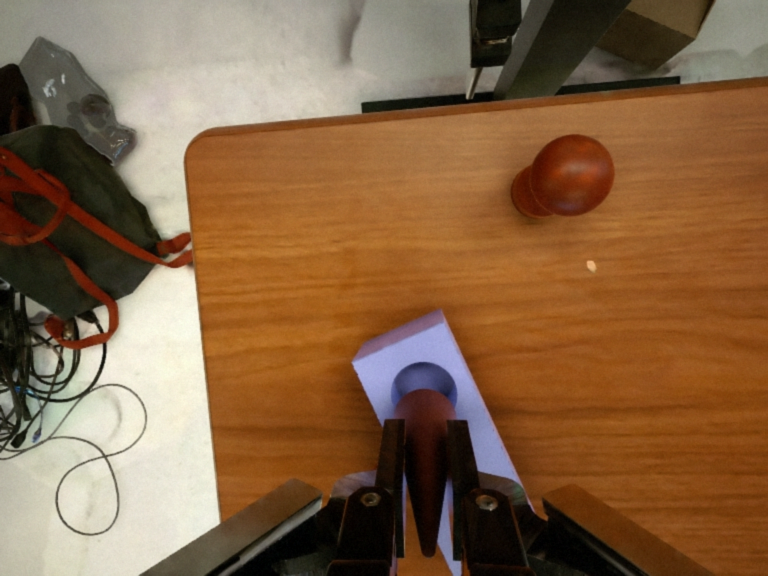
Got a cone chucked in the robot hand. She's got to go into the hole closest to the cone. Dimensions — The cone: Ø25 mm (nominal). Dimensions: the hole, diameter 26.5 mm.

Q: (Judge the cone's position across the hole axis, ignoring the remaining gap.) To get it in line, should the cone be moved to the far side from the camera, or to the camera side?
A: To the camera side, 9 mm.
